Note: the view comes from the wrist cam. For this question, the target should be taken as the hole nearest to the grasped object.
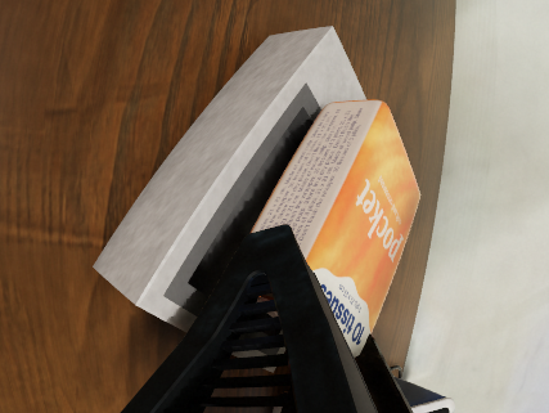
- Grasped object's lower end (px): (309, 225)
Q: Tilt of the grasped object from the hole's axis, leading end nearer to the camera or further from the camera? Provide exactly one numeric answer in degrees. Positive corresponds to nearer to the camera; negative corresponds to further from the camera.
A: 1
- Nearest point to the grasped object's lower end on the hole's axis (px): (307, 235)
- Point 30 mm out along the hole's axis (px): (356, 248)
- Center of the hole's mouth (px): (288, 229)
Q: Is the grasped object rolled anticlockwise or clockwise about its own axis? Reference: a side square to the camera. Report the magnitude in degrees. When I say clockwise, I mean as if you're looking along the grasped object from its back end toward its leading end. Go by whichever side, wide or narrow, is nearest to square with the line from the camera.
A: 27° clockwise
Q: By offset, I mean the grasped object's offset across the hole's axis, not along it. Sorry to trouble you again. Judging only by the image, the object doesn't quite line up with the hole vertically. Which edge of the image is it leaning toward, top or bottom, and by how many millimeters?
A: Top, 4 mm
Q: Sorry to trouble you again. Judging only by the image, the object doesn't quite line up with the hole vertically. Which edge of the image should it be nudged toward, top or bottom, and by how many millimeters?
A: Bottom, 4 mm
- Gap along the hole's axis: 10 mm
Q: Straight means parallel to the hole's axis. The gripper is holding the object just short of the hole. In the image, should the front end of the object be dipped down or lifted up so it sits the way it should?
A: up
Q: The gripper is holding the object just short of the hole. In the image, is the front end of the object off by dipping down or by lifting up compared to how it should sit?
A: down
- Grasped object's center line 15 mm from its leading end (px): (345, 231)
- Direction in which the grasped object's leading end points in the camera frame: [-0.81, -0.13, 0.58]
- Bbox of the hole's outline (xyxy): [186, 105, 354, 339]
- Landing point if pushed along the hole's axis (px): (289, 220)
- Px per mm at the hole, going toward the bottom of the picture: 2.7
